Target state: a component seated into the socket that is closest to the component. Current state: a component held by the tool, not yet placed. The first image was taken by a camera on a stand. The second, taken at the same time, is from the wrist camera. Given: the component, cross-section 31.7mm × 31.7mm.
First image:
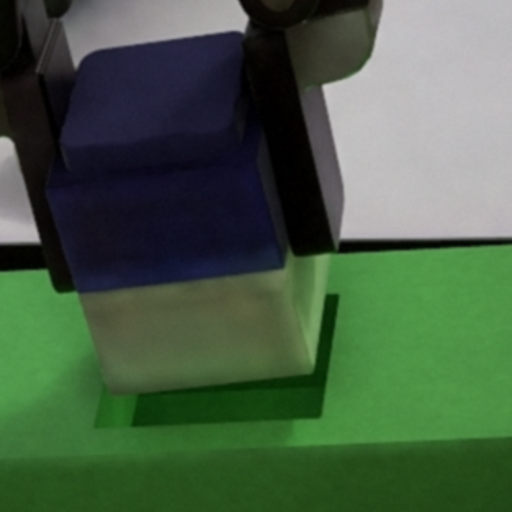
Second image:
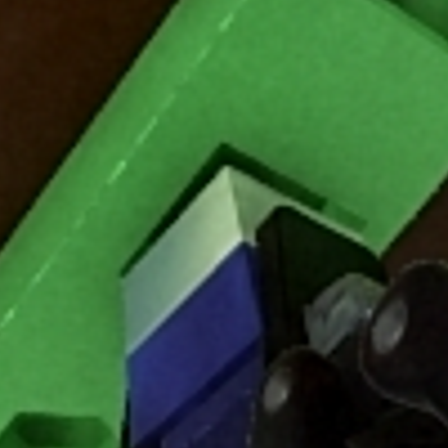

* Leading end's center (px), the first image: (223,322)
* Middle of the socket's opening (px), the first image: (218,359)
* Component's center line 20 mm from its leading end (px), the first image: (192,217)
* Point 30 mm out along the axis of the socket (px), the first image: (193,192)
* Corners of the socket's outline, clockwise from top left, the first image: (122,304), (339,293), (321,418), (92,428)
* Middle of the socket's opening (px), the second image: (243,250)
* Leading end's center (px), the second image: (242,258)
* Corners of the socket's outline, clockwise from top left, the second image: (221,140), (369,222), (262,343), (117,274)
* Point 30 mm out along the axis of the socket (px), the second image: (268,353)
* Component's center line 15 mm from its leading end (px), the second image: (254,315)
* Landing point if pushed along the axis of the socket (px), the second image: (238,242)
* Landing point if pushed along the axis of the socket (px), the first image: (227,352)
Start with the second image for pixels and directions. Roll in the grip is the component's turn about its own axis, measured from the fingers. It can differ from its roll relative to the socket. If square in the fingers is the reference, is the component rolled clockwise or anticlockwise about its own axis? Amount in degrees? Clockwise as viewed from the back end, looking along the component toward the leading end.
2° clockwise
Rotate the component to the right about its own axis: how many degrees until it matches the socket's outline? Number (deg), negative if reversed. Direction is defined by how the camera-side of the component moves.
-1
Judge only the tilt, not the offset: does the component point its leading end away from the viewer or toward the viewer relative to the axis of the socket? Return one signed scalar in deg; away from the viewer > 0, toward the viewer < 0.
-7
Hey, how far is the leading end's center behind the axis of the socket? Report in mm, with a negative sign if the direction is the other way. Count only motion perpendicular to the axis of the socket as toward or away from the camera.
-2
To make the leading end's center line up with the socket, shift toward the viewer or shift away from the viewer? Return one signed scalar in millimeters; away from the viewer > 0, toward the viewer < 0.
2
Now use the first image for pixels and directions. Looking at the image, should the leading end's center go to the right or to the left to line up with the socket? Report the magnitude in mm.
2 mm left
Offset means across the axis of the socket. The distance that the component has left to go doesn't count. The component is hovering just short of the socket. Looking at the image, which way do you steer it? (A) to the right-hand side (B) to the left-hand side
B
